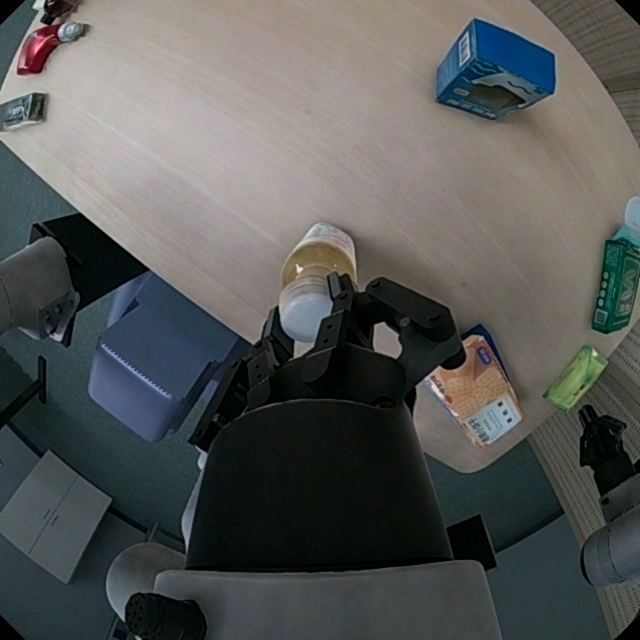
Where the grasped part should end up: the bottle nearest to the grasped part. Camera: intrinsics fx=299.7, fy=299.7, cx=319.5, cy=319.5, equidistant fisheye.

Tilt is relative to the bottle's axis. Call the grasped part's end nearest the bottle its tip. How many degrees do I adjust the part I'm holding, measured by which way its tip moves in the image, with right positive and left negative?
14°

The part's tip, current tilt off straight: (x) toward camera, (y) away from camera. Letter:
x

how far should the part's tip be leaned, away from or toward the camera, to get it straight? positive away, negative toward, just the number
+12°

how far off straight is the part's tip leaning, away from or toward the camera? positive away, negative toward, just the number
-12°

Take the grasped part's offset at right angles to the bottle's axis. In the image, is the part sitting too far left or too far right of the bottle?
Left

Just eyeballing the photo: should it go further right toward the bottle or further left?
It should go further right.

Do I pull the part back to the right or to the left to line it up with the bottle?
right
